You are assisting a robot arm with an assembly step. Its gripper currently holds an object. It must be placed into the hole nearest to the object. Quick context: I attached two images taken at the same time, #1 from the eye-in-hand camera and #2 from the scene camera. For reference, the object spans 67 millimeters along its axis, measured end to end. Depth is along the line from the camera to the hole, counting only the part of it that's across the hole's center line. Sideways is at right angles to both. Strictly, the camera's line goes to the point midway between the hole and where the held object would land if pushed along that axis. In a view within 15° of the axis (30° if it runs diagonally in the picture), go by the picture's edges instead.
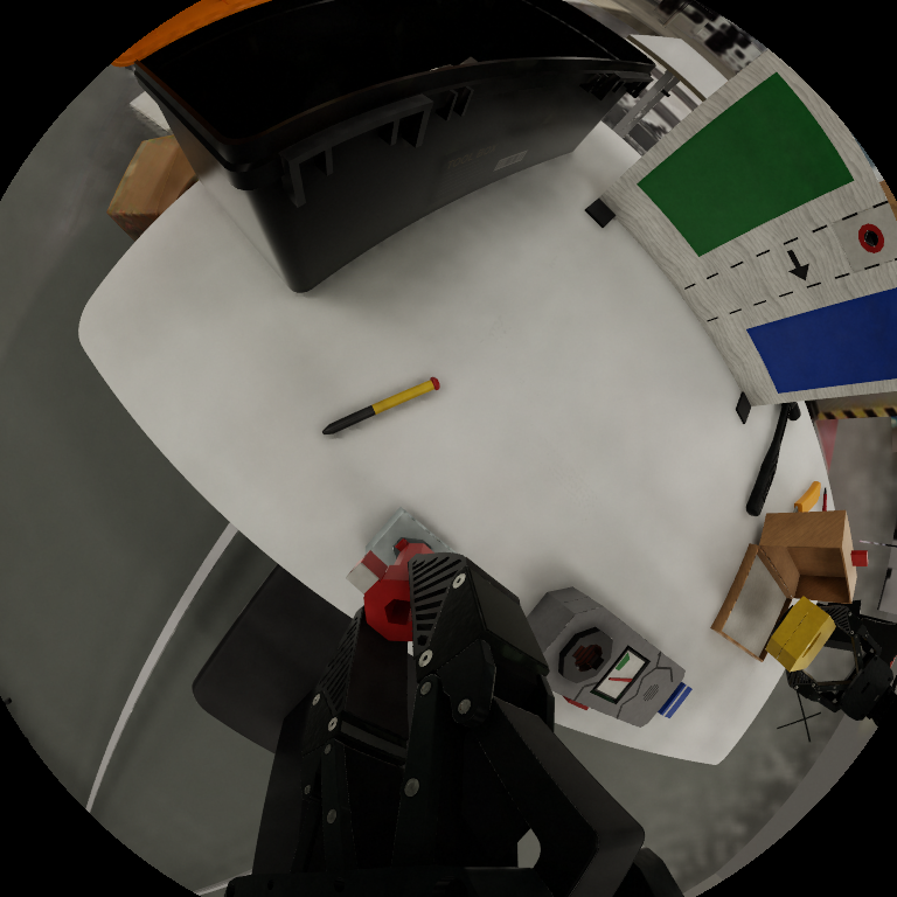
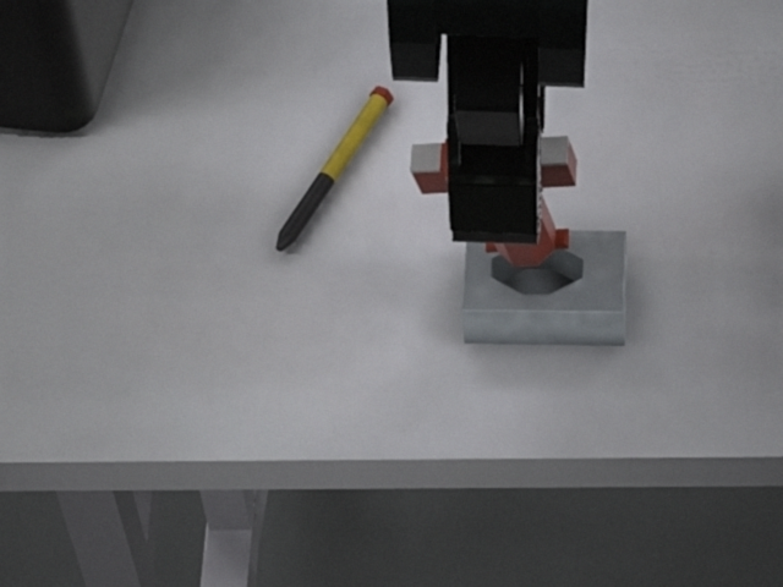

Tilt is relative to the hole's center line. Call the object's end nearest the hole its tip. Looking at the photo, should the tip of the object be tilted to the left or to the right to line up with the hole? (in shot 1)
To the left.

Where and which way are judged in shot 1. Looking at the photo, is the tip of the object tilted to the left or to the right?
To the right.

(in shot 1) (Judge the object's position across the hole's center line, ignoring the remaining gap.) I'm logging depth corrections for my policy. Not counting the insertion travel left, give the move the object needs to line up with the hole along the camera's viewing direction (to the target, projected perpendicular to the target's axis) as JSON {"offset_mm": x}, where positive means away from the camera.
{"offset_mm": 3.3}

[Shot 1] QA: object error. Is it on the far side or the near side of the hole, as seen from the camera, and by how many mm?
Near side, 3.3 mm

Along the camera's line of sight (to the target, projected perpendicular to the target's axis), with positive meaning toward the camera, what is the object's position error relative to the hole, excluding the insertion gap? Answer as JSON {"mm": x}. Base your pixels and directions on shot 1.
{"mm": 3.3}
